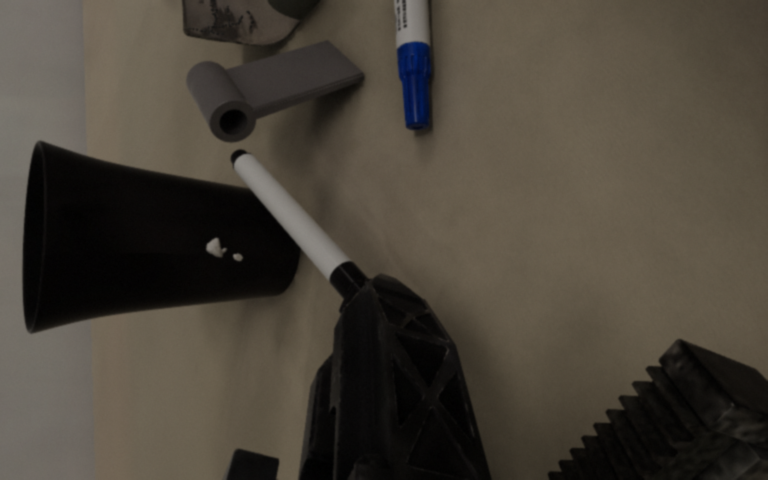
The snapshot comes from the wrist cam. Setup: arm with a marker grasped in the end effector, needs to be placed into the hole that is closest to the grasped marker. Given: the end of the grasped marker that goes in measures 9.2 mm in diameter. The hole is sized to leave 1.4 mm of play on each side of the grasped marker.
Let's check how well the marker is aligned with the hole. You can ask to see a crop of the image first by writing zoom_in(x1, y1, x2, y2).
zoom_in(170, 80, 320, 230)
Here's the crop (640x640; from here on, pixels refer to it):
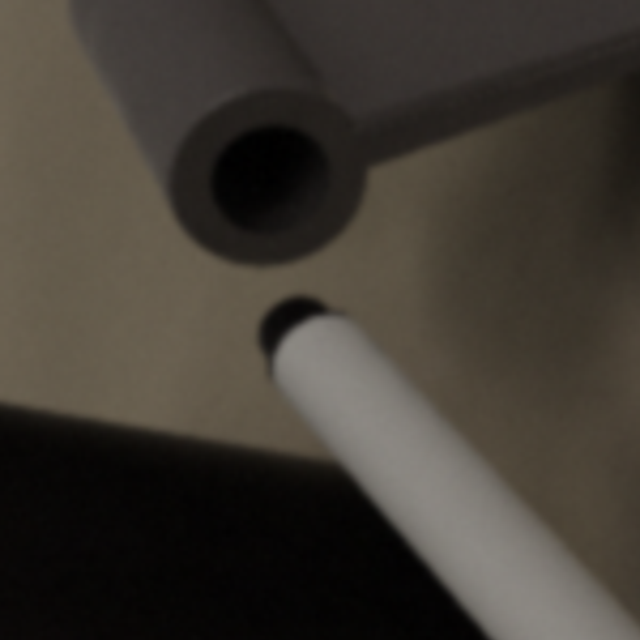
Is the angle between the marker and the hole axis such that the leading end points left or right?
left
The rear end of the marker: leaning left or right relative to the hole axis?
right
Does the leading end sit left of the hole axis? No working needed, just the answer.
yes
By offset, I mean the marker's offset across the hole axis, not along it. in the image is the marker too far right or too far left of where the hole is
too far left
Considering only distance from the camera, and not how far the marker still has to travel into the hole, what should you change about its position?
Move it farther from the camera
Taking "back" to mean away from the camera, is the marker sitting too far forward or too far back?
too far forward
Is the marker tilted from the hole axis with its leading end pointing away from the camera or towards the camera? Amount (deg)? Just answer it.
towards, 3°
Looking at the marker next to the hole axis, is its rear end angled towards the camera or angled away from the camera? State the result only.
away
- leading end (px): [294, 329]
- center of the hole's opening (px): [271, 180]
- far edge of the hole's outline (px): [298, 225]
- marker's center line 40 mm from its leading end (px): [515, 578]
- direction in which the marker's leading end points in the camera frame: [-0.60, -0.59, 0.54]
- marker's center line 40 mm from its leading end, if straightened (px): [453, 599]
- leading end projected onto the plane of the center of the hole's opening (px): [200, 170]
